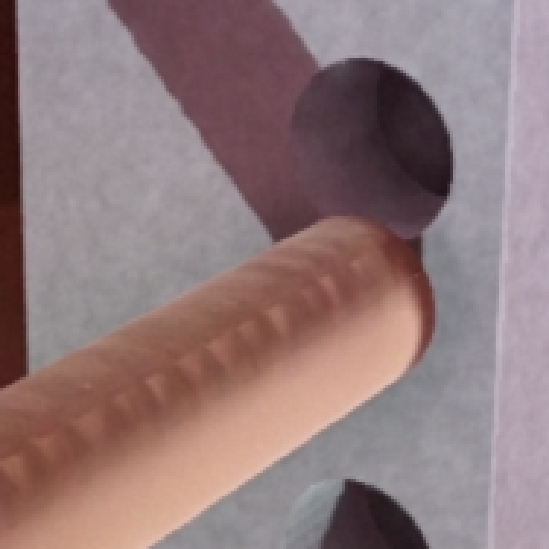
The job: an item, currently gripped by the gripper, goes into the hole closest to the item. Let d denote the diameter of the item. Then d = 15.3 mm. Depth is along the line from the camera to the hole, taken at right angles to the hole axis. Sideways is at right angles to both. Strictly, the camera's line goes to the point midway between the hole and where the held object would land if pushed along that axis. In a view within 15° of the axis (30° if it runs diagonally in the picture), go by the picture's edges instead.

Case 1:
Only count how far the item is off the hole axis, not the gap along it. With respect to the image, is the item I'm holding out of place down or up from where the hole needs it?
down
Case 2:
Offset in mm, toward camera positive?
-5.1 mm
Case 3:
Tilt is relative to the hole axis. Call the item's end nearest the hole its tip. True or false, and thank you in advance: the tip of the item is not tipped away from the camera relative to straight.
False
